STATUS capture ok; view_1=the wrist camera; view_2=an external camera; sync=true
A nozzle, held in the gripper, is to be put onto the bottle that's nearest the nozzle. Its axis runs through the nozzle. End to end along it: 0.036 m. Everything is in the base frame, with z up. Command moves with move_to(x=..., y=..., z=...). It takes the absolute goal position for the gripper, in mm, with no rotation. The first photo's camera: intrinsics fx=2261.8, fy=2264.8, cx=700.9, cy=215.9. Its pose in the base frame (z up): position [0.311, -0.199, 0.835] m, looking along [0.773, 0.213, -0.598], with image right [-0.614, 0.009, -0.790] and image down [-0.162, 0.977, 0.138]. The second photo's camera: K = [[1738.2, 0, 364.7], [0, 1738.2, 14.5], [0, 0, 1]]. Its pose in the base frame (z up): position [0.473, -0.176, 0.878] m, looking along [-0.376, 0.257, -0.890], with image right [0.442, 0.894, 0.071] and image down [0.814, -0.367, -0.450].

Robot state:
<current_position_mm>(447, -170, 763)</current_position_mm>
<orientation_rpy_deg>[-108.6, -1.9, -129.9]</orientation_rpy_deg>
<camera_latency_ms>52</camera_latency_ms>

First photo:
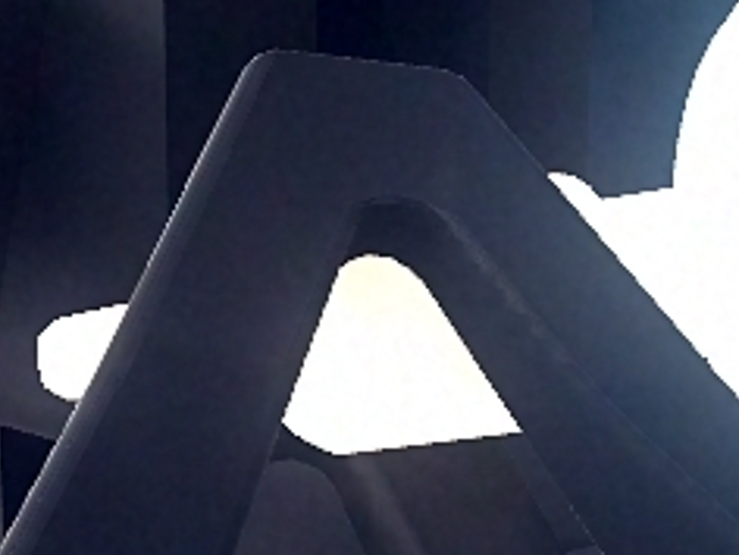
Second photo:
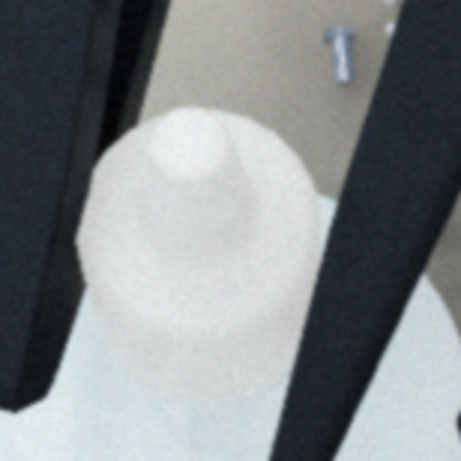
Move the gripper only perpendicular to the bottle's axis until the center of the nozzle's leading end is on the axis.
move_to(x=449, y=-169, z=763)
